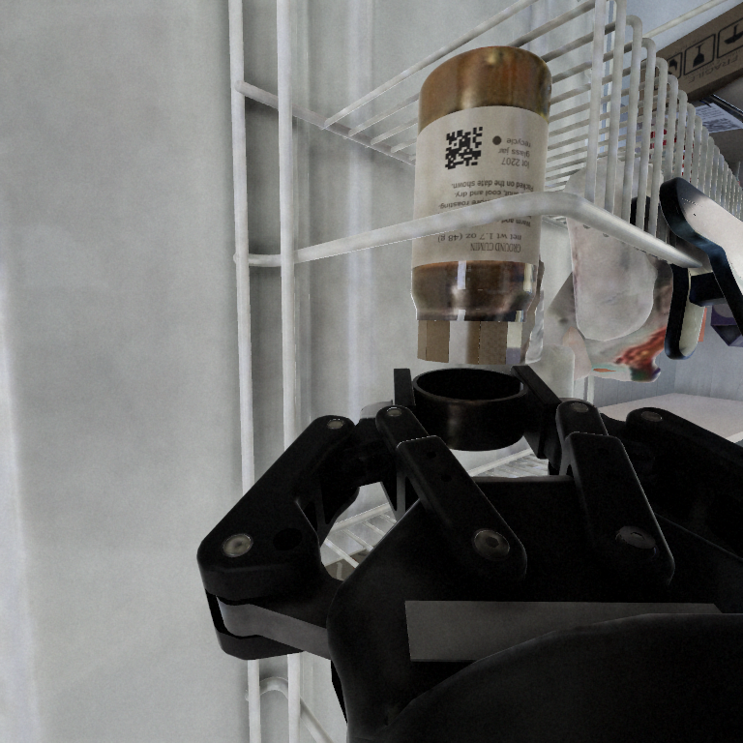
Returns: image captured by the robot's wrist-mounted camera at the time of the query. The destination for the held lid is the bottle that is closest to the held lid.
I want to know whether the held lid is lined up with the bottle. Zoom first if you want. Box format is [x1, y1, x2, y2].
[340, 270, 560, 490]
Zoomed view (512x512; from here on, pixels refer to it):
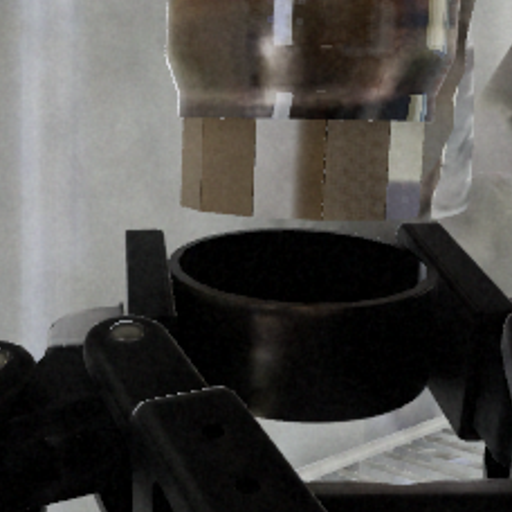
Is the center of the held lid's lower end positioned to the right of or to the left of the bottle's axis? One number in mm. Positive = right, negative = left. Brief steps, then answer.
Leading end at (298, 262), bottle at (297, 209)
Gap along the axis ≈ 8.8 mm
Pushed straight on, it lands at (300, 209)
Its miss has a component of 3.4 px right
Scale that way ≈ 6.17 px/mm
Offset = 3.4 / 6.17 = 0.6 mm
Answer: 0.6
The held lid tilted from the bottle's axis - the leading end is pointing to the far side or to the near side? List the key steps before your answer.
Leading end at (298, 262)
10 mm back along its center line: (296, 318)
If it were straight, that would be at (295, 320)
The difference has a component of 1.9 px to the far side
At about 1.16 px/mm, that's 1.9 / 1.16 = 1.6 mm
Its tail end leans asin(1.6 / 10) = 9° that way, so its leading end points to the near side
Answer: near side
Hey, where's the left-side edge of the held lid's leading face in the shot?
(166, 256)
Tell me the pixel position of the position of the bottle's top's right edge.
(420, 213)
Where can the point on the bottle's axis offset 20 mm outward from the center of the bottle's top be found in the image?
(292, 327)
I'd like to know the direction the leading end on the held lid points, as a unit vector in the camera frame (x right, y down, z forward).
[-0.03, -0.96, -0.27]
